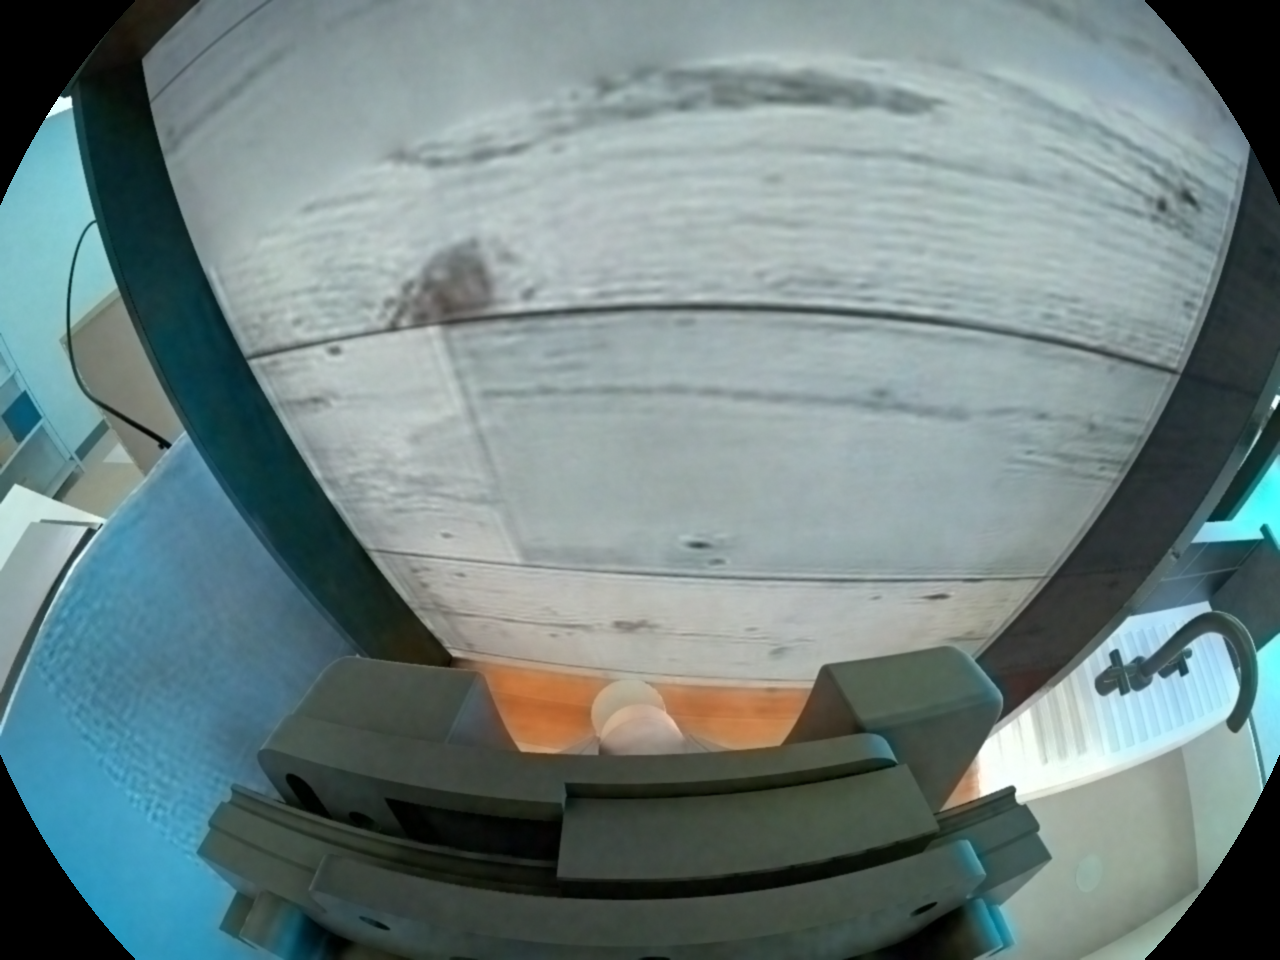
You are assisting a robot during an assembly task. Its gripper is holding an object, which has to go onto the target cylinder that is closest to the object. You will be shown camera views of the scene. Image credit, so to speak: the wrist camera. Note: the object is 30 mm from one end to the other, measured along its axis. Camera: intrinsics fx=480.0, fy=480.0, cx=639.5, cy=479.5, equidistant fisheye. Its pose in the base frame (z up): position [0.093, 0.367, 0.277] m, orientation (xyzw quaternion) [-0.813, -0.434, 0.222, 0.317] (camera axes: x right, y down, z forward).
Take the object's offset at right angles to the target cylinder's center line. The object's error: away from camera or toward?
Toward the camera.
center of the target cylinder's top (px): [627, 712]
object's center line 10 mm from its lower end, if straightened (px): [637, 734]
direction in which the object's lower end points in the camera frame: [-0.04, 0.31, 0.95]

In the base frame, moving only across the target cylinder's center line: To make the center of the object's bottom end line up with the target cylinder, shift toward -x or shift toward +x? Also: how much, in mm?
-x, 15.6 mm

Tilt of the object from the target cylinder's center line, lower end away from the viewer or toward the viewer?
away

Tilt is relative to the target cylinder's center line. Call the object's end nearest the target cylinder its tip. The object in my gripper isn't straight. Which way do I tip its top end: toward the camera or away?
Away from the camera.
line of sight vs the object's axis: 13.1°

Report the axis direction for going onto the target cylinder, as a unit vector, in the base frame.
[0.00, 0.00, -1.00]

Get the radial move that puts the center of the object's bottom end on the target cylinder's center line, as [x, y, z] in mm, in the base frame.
[-15.6, 2.9, 0.0]
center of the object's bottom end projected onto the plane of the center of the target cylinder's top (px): [642, 747]
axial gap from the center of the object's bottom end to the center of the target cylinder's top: 9.3 mm
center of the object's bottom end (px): [640, 741]
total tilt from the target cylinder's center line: 27.9°
